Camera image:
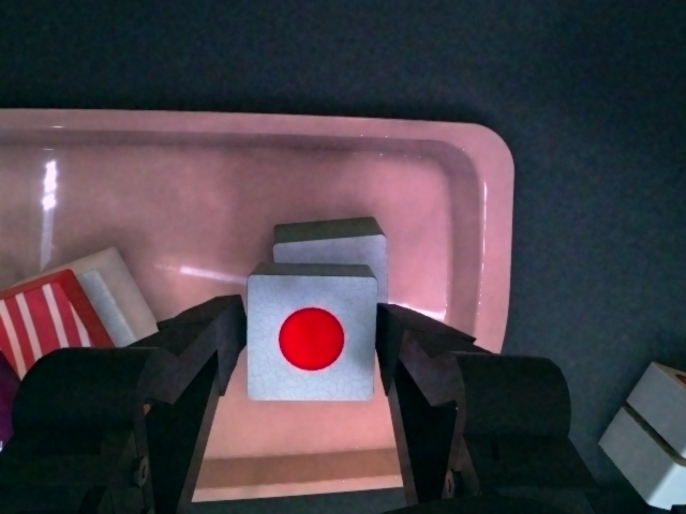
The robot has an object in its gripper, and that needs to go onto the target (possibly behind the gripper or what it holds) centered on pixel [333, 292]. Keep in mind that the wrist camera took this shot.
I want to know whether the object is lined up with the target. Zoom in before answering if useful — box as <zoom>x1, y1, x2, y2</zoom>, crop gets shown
<zoom>130, 150, 450, 470</zoom>
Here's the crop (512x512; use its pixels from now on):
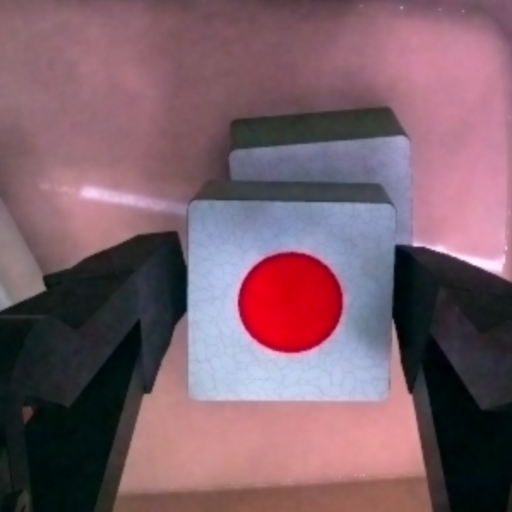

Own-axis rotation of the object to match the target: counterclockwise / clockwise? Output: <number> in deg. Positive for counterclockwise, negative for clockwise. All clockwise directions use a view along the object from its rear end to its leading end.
5.6

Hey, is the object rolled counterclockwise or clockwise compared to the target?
Clockwise

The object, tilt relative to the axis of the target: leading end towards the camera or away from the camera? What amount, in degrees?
Away, 12.1°

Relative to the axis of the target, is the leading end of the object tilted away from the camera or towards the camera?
Away

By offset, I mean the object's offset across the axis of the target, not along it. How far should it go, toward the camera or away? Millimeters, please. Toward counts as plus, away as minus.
+6 mm

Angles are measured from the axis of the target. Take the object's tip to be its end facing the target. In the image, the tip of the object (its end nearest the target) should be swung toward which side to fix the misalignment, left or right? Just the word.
left

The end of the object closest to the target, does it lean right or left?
It leans right.

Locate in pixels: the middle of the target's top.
[325, 227]

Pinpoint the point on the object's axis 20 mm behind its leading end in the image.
[290, 301]

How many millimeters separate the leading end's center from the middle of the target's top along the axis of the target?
5 mm

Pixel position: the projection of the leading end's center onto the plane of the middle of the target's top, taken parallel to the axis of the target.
[290, 259]
